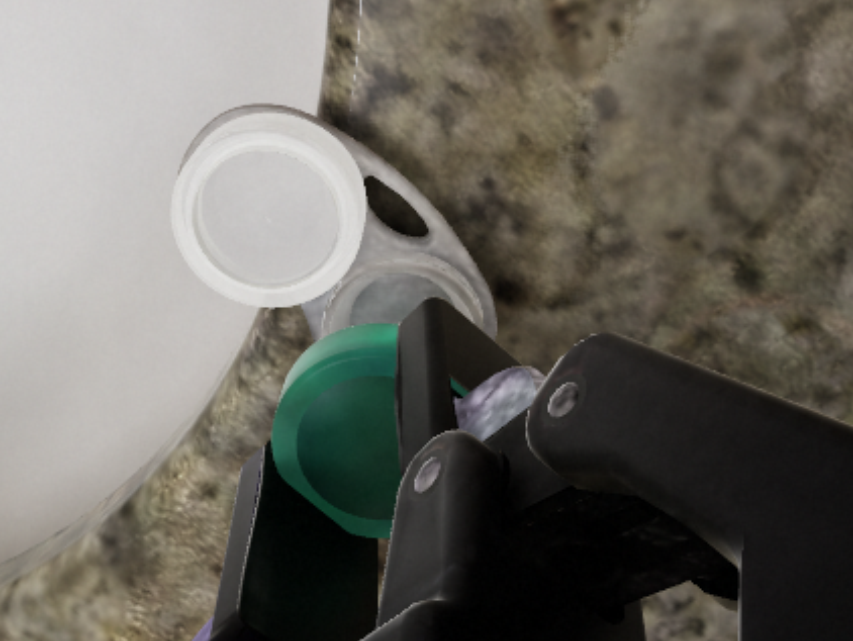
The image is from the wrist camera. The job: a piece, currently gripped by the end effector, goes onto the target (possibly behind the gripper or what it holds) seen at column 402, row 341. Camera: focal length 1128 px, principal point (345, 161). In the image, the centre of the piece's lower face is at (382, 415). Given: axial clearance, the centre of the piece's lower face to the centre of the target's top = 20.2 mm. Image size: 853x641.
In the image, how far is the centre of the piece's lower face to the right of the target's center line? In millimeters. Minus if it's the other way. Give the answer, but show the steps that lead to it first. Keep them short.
Leading end at (382, 415), target at (402, 341)
Gap along the axis ≈ 20.2 mm
Pushed straight on, it lands at (389, 350)
Its miss has a component of 11.6 px to the left
Scale that way ≈ 6.08 px/mm
Offset = 11.6 / 6.08 = 1.9 mm
=> -1.9
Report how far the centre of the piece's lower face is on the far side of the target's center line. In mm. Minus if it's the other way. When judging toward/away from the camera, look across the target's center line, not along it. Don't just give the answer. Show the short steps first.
Leading end at (382, 415), target at (402, 341)
Gap along the axis ≈ 20.2 mm
Pushed straight on, it lands at (389, 350)
Its miss has a component of 10.6 px further from the camera
Scale that way ≈ 5.43 px/mm
Offset = 10.6 / 5.43 = 2.0 mm
=> +2.0
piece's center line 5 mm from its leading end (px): (380, 433)
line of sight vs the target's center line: 28 degrees
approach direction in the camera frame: [0.09, -0.32, 0.94]
